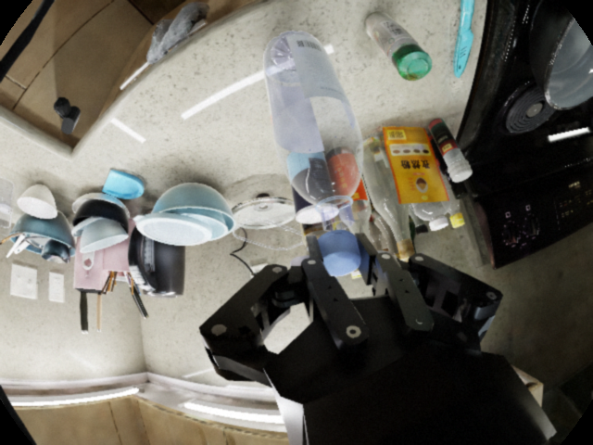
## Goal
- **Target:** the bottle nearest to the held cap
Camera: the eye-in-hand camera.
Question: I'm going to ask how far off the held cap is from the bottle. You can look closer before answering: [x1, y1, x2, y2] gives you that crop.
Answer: [280, 210, 380, 310]
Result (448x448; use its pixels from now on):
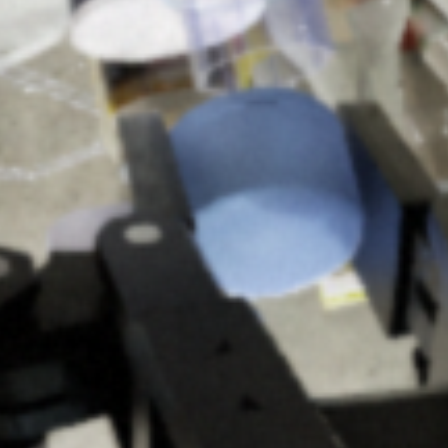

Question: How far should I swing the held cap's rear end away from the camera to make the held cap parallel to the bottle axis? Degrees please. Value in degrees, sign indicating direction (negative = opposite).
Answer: 26

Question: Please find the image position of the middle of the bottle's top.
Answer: (264, 70)

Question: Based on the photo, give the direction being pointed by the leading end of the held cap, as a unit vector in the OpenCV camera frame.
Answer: [-0.04, -0.69, 0.72]

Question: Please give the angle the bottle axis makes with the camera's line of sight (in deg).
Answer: 73

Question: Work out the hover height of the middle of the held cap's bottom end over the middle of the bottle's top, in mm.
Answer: 14.9

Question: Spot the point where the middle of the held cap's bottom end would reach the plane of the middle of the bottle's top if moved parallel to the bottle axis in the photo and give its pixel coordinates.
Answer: (233, 64)

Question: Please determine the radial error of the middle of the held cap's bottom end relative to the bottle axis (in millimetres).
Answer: 8.2
